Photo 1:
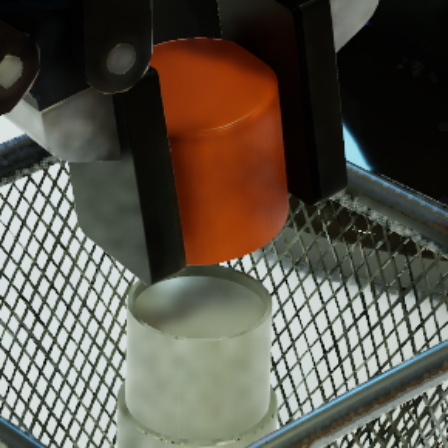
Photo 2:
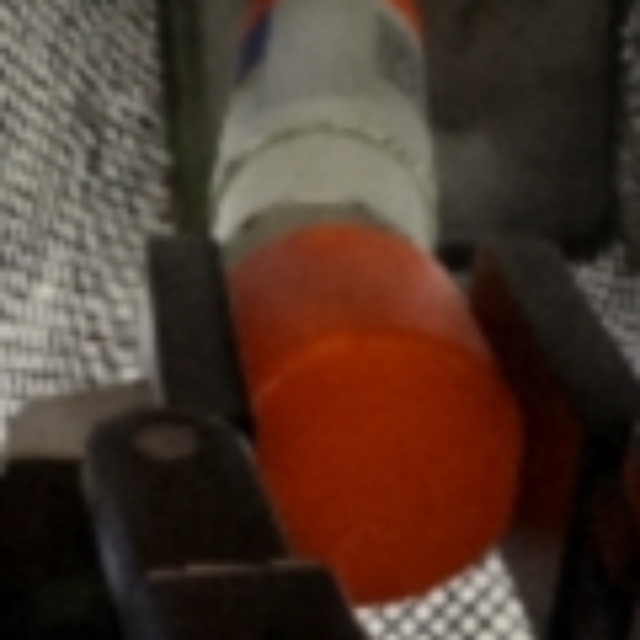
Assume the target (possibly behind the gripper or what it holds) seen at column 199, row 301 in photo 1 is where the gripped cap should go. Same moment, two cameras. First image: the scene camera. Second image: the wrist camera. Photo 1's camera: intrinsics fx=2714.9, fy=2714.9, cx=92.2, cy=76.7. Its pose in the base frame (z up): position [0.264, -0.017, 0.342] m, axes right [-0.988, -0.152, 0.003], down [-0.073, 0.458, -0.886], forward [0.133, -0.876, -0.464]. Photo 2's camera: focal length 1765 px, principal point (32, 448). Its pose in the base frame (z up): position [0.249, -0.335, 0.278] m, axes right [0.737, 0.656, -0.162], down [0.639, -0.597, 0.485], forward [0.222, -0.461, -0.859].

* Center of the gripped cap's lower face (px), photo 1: (203, 212)
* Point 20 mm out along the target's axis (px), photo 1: (202, 195)
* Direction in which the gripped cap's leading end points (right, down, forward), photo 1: [0.11, 0.82, 0.56]
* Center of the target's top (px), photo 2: (316, 300)
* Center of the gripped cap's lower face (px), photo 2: (329, 356)
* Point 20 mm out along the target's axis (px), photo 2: (311, 384)
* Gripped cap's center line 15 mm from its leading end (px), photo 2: (353, 425)
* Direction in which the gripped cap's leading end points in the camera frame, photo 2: [0.01, -0.46, 0.89]
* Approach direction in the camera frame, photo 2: [0.16, -0.49, 0.86]
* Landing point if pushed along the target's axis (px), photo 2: (332, 279)
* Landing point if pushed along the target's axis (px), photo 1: (200, 310)

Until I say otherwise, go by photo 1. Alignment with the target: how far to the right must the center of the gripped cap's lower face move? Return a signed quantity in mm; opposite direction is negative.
0

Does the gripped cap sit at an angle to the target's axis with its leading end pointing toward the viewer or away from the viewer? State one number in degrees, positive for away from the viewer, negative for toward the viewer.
7

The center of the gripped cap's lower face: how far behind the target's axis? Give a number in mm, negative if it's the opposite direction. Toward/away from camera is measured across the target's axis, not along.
-3

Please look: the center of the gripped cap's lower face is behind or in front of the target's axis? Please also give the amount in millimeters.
3 mm in front

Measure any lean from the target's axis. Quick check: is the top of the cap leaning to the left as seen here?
Yes.

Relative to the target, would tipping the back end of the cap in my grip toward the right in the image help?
Yes

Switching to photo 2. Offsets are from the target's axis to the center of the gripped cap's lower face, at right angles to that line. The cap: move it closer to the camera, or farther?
Farther

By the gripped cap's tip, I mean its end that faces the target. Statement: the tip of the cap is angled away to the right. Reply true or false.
false
